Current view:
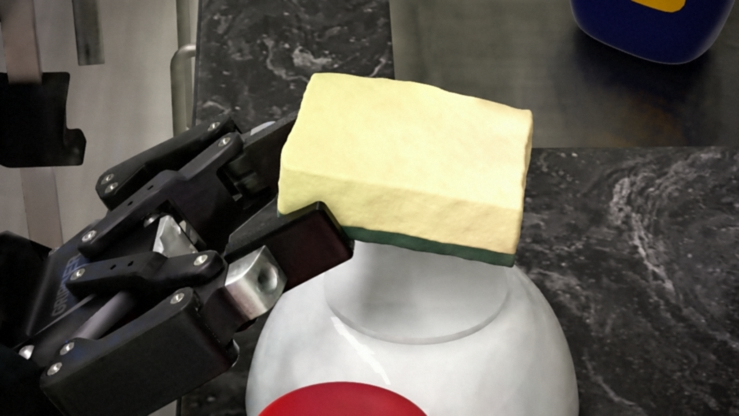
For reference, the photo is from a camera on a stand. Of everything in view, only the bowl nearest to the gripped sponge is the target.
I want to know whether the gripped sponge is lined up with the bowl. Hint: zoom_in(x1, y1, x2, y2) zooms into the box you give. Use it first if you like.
zoom_in(170, 6, 580, 416)
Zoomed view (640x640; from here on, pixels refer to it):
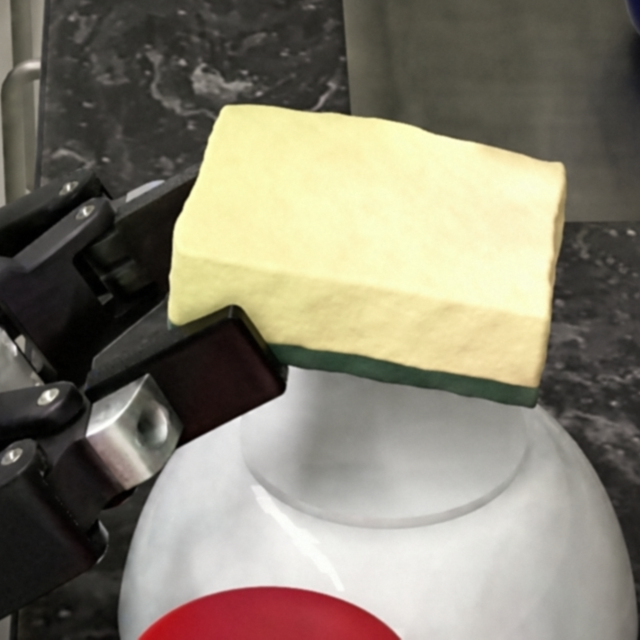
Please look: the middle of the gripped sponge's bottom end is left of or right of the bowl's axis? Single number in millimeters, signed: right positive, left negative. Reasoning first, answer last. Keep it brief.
Leading end at [366, 294], bowl at [383, 429]
Gap along the axis ≈ 38.1 mm
Pushed straight on, it lands at [363, 435]
Its miss has a component of 20.0 px left
Scale that way ≈ 4.54 px/mm
Offset = 20.0 / 4.54 = 4.4 mm
=> -4.4
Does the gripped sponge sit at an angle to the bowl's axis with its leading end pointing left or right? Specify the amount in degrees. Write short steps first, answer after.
Leading end at [366, 294]
20 mm back along its center line: [379, 214]
If it were straight, that would be at [368, 217]
The difference has a component of 10.9 px right
At about 4.74 px/mm, that's 10.9 / 4.74 = 2.3 mm
Its tail end leans asin(2.3 / 20) = 7° that way, so its leading end points left
=> Left, 7°
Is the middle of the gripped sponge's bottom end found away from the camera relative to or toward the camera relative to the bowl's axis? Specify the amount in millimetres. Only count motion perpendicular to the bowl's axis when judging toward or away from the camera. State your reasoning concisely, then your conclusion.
Leading end at [366, 294], bowl at [383, 429]
Gap along the axis ≈ 38.1 mm
Pushed straight on, it lands at [363, 435]
Its miss has a component of 7.1 px toward the camera
Scale that way ≈ 2.77 px/mm
Offset = 7.1 / 2.77 = 2.6 mm
=> Toward, 2.6 mm
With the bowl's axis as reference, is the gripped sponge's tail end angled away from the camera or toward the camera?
Away
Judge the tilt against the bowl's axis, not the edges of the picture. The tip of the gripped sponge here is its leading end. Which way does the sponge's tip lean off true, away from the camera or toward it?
Toward
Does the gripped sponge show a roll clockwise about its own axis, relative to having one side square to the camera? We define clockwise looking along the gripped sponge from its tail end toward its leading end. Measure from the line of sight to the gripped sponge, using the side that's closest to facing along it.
Yes
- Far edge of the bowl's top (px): [385, 343]
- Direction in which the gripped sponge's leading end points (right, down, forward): [-0.13, 0.84, 0.52]
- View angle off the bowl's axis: 53°
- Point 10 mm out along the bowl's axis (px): [384, 392]
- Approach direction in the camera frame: [-0.01, 0.81, 0.58]
